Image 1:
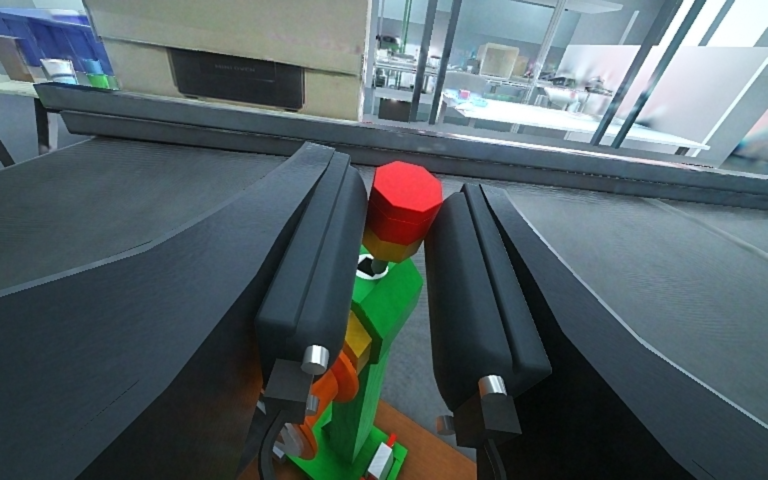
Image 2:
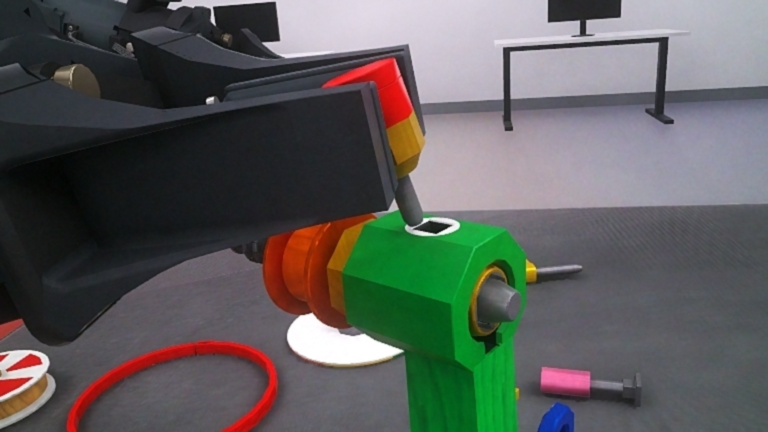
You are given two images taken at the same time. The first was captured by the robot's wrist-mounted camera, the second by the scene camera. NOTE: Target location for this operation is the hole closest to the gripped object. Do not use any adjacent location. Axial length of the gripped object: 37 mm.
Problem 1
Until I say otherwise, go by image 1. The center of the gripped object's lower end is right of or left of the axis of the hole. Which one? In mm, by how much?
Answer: right, 2.9 mm

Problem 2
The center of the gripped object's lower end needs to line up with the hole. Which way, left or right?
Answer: left
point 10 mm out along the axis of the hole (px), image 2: [430, 185]

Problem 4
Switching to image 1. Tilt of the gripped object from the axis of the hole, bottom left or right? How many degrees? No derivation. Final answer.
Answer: left, 6°
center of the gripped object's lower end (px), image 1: [377, 270]
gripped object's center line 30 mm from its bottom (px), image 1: [401, 205]
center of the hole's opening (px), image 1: [369, 266]
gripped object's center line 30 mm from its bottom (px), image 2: [369, 103]

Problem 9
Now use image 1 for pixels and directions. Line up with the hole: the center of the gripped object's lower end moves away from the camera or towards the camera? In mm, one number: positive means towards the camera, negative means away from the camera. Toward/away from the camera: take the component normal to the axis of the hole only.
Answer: -3.3

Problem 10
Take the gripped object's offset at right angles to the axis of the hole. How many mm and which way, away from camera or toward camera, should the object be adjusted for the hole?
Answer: 3.3 mm away from the camera.
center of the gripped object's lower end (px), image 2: [416, 223]

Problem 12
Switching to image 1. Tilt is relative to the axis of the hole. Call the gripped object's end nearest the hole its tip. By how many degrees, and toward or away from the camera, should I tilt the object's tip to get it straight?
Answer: 16 degrees, toward the camera.
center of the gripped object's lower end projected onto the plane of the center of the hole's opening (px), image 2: [416, 230]
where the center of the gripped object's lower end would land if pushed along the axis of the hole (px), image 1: [376, 273]
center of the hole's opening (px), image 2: [432, 226]
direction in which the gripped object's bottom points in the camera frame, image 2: [0.36, 0.88, 0.32]

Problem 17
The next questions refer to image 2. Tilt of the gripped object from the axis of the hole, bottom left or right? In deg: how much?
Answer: right, 17°

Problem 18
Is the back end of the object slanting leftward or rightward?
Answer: It slants leftward.
